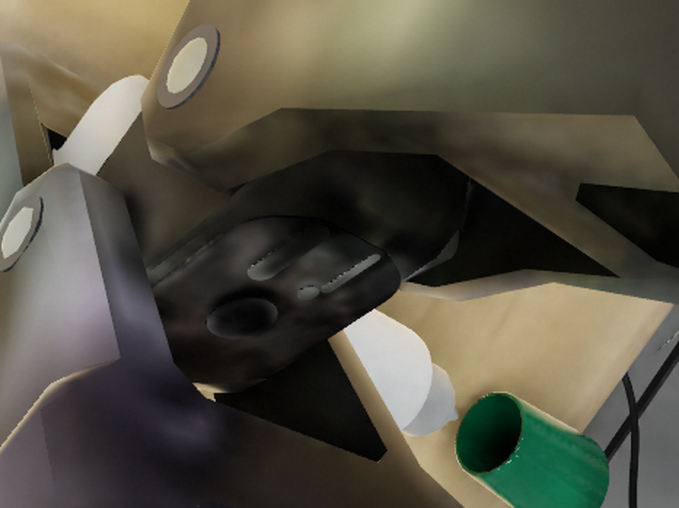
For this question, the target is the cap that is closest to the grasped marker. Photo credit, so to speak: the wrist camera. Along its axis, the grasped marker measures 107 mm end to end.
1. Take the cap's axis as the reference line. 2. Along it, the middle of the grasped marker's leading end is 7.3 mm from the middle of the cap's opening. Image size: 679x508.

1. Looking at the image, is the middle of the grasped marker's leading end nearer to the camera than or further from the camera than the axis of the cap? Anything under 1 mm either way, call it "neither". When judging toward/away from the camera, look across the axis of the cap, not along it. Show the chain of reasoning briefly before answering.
Leading end at (455, 416), cap at (488, 432)
Gap along the axis ≈ 7.3 mm
Pushed straight in, it lands at (484, 435)
Its miss has a component of 2.8 px further from the camera
Scale that way ≈ 4.26 px/mm
Offset = 2.8 / 4.26 = 0.7 mm
So: neither

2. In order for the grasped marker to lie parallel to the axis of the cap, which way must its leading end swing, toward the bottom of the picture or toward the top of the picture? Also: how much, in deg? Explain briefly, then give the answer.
Leading end at (455, 416)
10 mm back along its center line: (415, 396)
If it were straight, that would be at (415, 390)
The difference has a component of 4.8 px toward the bottom of the picture
At about 6.37 px/mm, that's 4.8 / 6.37 = 0.8 mm
Its rear end leans asin(0.8 / 10) = 5° that way, so its leading end points toward the top of the picture
So: 5° down

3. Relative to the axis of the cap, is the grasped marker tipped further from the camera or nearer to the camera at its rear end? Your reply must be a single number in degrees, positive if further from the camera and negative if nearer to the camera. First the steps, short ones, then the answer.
If it were straight, the grasped marker would be seen about 49° from end-on
It's seen about 44° from end-on
Its rear end leans 49 - 44 = 5° nearer to the camera, so its leading end points further from the camera
So: -5
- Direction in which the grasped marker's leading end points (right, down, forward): [0.71, 0.47, 0.53]
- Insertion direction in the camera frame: [0.71, 0.55, 0.44]
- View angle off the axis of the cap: 47°
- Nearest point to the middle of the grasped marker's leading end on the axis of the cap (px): (460, 414)
